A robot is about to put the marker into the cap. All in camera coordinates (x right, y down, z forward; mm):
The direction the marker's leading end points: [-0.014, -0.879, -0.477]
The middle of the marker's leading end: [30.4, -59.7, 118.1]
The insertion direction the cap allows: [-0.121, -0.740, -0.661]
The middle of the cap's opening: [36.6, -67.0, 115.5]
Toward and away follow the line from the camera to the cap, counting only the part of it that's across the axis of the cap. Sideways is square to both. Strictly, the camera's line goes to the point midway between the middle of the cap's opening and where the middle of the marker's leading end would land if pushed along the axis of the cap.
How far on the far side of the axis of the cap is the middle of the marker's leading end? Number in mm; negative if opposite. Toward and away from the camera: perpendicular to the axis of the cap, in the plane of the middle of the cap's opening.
-4.4

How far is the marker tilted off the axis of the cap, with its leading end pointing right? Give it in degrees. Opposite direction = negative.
3

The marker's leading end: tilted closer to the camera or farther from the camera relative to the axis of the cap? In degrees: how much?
14° farther

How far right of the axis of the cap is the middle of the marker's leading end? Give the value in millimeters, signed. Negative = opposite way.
-6.2
